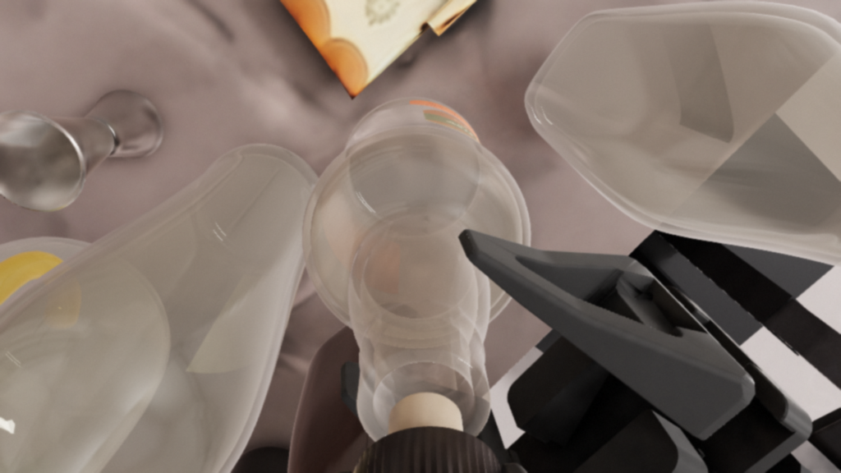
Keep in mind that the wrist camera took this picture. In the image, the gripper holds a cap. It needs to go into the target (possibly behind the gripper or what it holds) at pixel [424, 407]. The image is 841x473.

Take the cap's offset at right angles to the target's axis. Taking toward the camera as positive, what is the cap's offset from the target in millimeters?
2 mm

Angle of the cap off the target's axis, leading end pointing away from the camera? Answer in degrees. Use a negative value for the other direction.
-8

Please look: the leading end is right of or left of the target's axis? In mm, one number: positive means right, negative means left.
0
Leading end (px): (424, 416)
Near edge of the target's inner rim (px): (422, 363)
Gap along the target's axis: 5 mm
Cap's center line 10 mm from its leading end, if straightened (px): (426, 450)
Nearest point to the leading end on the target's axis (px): (424, 422)
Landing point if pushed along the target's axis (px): (424, 401)
